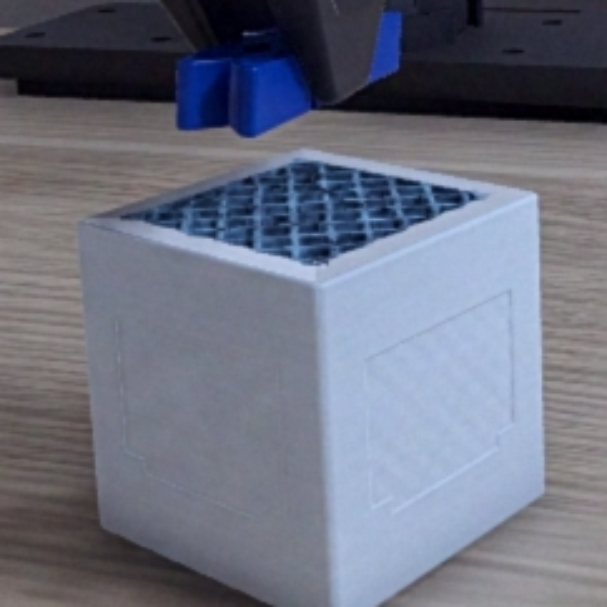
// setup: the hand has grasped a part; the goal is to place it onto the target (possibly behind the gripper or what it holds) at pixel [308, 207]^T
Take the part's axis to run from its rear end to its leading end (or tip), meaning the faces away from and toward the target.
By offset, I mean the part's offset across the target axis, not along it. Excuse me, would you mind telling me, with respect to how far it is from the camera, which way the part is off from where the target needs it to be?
Too far from the camera
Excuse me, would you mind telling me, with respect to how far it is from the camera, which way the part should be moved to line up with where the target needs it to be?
Nearer the camera
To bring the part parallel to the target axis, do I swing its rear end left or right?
left
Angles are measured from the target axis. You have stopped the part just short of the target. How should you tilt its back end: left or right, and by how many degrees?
Left, 4°
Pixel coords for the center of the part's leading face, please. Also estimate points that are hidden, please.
[297, 98]
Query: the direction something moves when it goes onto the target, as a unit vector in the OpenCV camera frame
[0.04, 0.98, 0.18]
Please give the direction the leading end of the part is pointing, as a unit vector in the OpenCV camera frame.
[-0.04, 0.98, 0.17]
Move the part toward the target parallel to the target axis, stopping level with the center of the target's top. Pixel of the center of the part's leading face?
[302, 192]
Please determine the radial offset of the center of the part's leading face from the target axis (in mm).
6.3 mm
